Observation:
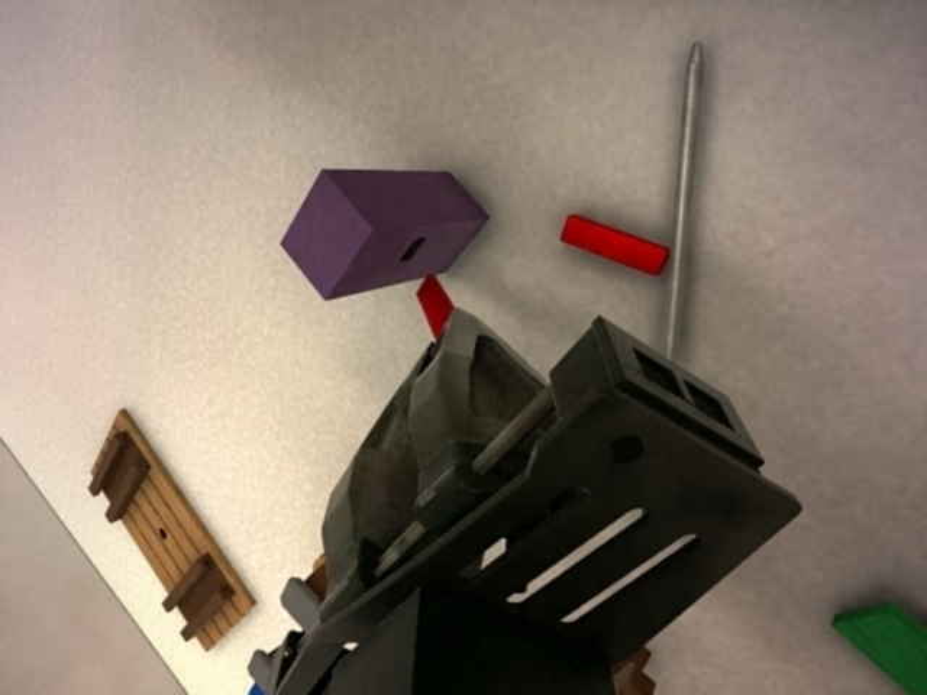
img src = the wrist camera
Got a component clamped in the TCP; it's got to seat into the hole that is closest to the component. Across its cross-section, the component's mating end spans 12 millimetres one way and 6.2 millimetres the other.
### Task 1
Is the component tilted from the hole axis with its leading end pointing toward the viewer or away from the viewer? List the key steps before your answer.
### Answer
If it were straight, the component would be seen about 72° from end-on
It's seen about 48° from end-on
Its tail end leans 72 - 48 = 24° toward the viewer, so its leading end points away from the viewer
Answer: away
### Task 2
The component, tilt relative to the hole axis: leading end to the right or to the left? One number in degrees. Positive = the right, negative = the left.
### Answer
+9
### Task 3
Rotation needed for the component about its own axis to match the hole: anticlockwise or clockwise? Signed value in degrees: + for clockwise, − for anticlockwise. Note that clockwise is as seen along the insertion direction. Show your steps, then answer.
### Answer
Across its leading end, its midline runs from [417, 294] to [431, 272]
Matched to the hole, that would run from [417, 294] to [432, 272]
So it's rolled about 2° anticlockwise
Answer: +2
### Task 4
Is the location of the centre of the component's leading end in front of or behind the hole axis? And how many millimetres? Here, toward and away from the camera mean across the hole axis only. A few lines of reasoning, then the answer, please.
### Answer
Leading end at [424, 283], hole at [412, 249]
Gap along the axis ≈ 12.2 mm
Pushed straight in, it lands at [406, 261]
Its miss has a component of 4.8 px away from the viewer
Scale that way ≈ 0.91 px/mm
Offset = 4.8 / 0.91 = 5.3 mm
Answer: behind, 5.3 mm
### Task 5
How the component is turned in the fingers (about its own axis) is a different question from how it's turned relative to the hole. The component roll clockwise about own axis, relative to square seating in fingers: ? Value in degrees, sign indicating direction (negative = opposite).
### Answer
-4
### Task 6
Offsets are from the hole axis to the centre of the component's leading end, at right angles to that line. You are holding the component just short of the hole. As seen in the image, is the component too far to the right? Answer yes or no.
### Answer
No
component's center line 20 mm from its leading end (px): [443, 318]
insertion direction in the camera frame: [-0.63, -0.75, 0.19]
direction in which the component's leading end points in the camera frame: [-0.39, -0.72, 0.57]
